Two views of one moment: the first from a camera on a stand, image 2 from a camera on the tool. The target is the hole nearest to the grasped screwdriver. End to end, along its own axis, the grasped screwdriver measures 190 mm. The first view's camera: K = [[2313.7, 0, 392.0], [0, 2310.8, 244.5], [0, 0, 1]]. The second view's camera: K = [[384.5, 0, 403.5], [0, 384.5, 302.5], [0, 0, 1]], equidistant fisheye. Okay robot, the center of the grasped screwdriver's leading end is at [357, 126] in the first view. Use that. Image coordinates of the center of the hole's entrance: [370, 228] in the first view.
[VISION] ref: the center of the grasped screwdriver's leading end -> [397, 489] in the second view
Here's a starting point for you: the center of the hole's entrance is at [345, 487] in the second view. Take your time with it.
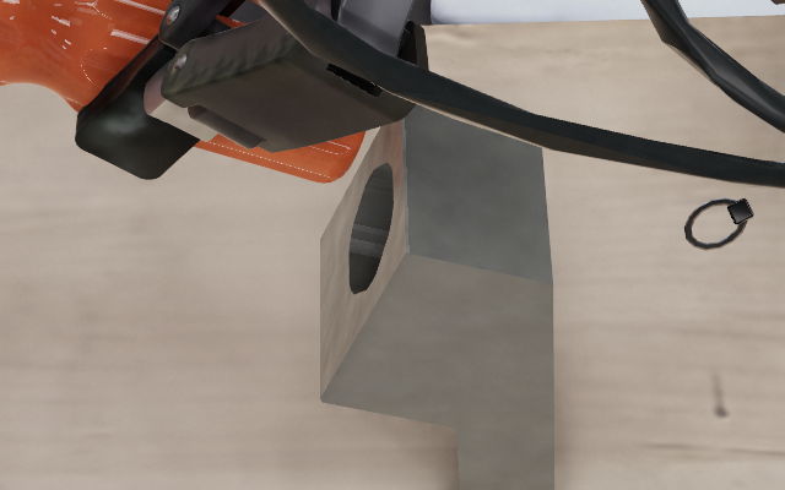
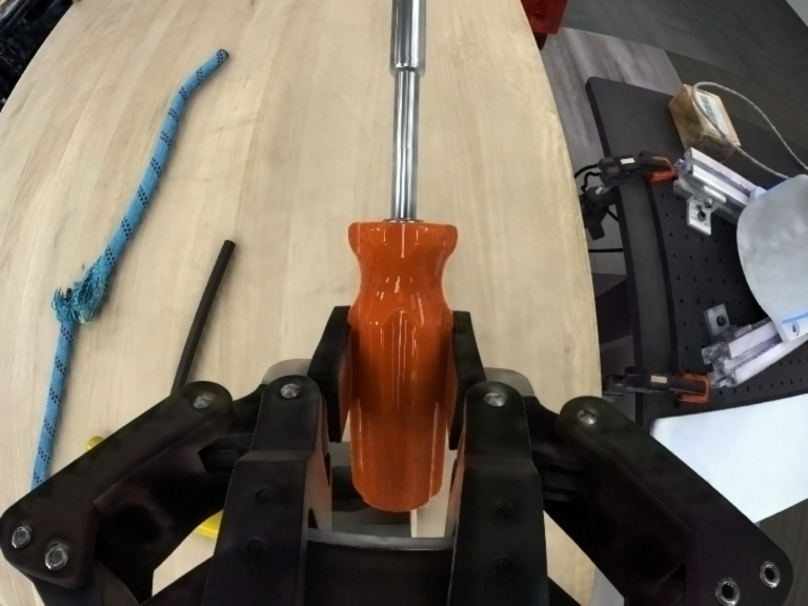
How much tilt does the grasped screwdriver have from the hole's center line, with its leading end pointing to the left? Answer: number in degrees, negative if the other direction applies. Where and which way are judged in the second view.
4
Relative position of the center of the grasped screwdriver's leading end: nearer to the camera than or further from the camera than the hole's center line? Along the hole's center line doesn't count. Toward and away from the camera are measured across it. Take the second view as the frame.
nearer
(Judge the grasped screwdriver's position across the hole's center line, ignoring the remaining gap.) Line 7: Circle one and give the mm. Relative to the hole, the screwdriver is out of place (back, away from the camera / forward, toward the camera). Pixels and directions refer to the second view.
Forward, toward the camera, 13.5 mm
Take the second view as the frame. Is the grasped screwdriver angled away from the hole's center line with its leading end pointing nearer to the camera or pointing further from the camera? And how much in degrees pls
further, 2 degrees
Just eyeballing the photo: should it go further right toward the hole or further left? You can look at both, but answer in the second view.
It should go further left.
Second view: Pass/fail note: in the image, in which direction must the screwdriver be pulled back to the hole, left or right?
Left
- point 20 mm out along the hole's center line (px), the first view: [285, 210]
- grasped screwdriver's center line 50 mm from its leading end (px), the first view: [143, 61]
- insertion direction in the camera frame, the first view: [0.94, 0.20, 0.28]
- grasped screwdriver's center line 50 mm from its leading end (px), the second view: [400, 349]
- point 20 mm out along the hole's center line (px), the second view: [338, 442]
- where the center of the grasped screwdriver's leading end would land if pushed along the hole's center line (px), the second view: [398, 504]
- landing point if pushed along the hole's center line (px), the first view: [384, 132]
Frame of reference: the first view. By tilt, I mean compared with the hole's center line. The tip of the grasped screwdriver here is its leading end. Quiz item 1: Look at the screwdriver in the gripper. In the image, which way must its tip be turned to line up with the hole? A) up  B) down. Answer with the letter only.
A
